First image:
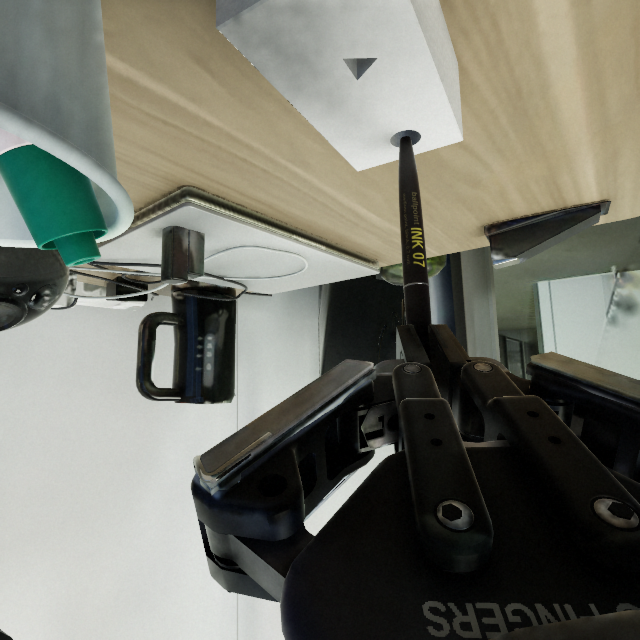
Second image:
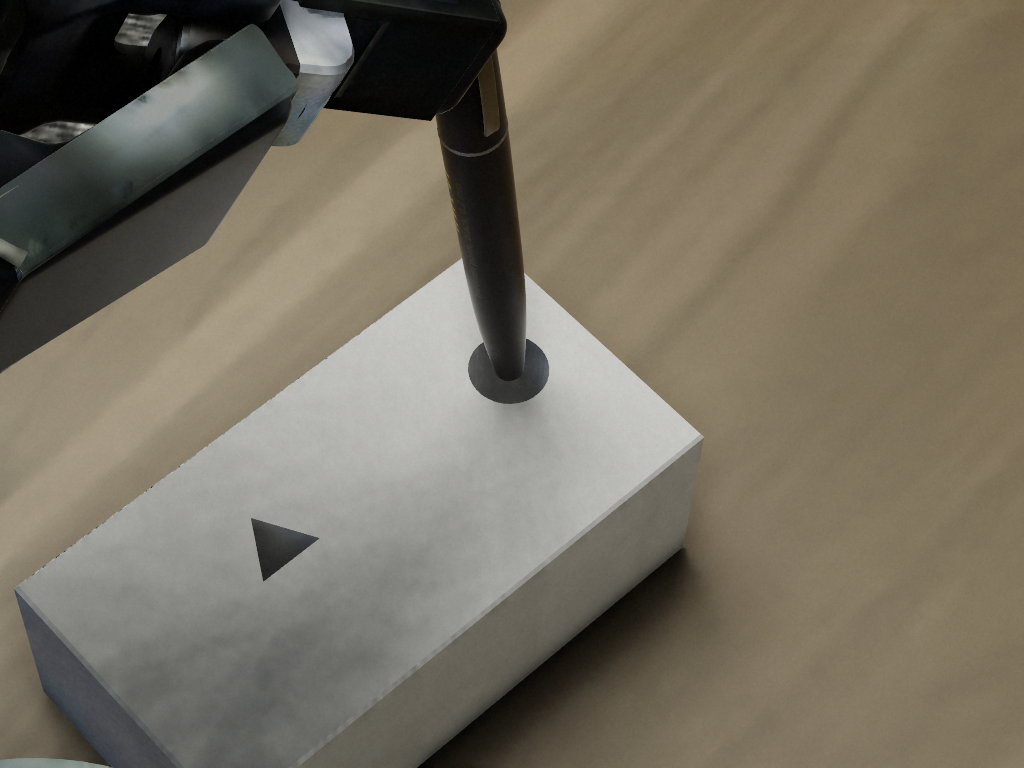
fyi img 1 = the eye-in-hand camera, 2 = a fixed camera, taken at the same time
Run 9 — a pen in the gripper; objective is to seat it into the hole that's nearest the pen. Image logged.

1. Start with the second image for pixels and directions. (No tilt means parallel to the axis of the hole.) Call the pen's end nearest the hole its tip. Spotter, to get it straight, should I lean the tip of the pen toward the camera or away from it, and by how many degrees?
Toward the camera, 2°

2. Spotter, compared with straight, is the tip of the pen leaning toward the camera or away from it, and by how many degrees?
Away from the camera, 2°

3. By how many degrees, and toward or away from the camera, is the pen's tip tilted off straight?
2 degrees, away from the camera.

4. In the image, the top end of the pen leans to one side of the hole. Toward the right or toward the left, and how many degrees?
Toward the left, 6°

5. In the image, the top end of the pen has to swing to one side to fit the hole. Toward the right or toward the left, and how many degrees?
Toward the right, 6°

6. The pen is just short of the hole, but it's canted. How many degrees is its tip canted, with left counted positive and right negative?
-6°
